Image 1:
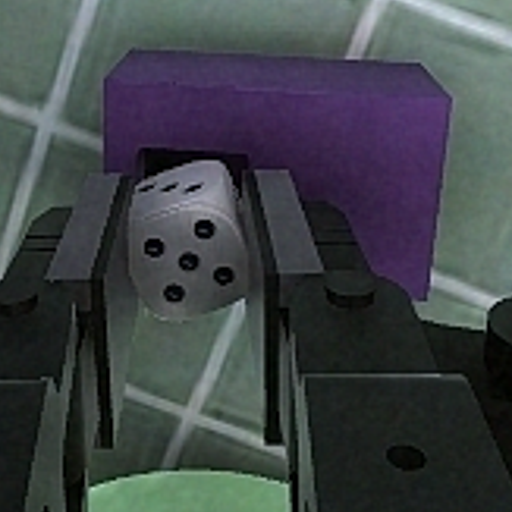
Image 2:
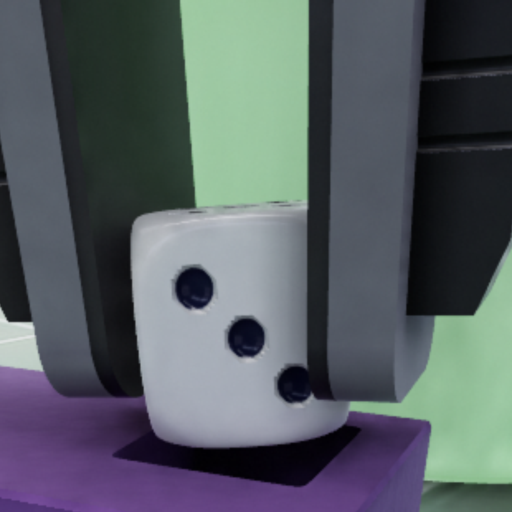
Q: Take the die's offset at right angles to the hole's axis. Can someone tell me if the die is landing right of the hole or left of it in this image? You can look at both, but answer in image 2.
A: It's landing right of it.

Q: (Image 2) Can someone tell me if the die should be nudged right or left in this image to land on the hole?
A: It should be nudged left.

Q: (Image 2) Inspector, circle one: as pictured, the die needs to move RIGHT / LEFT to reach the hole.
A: Left

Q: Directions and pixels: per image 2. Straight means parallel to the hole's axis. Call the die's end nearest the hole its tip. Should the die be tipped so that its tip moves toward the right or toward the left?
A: Its tip should move toward the left.

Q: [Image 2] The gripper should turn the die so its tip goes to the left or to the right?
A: So the tip goes to the left.

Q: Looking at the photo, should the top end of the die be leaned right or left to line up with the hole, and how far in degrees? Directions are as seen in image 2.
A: Right, 5°

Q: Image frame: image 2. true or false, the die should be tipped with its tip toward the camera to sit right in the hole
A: false

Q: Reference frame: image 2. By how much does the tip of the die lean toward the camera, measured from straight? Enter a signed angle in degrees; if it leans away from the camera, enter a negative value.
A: 2°

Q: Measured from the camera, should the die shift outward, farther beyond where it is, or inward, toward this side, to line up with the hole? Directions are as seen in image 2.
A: Inward

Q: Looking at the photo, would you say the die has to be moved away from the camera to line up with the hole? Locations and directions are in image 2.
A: No

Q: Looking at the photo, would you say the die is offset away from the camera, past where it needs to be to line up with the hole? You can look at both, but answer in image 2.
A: Yes
